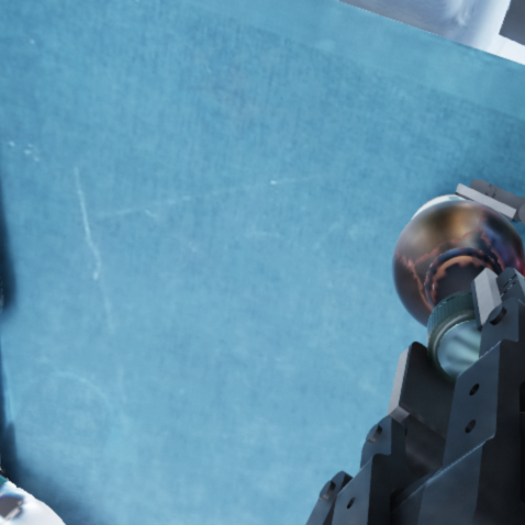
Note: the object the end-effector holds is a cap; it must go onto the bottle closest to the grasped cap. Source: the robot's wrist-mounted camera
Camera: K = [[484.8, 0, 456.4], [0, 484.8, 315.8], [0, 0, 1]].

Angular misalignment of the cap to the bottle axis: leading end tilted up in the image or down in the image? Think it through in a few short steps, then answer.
Leading end at [468, 326]
10 mm back along its center line: [472, 342]
If it were straight, that would be at [470, 335]
The difference has a component of 7.0 px down in the image
At about 2.94 px/mm, that's 7.0 / 2.94 = 2.4 mm
Its tail end leans asin(2.4 / 10) = 14° that way, so its leading end points up in the image
So: Up

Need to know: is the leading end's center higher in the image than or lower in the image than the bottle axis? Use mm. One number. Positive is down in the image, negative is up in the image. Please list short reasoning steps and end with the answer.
Leading end at [468, 326], bottle at [466, 294]
Gap along the axis ≈ 19.9 mm
Pushed straight on, it lands at [465, 312]
Its miss has a component of 18.0 px down in the image
Scale that way ≈ 2.55 px/mm
Offset = 18.0 / 2.55 = 7.1 mm
So: 7.1
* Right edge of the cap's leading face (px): [510, 325]
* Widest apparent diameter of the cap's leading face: 83 px
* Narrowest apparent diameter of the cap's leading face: 71 px
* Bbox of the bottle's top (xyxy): [432, 261, 499, 326]
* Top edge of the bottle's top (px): [466, 260]
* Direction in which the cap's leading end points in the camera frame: [-0.09, -0.48, 0.87]
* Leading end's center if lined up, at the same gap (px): [469, 306]
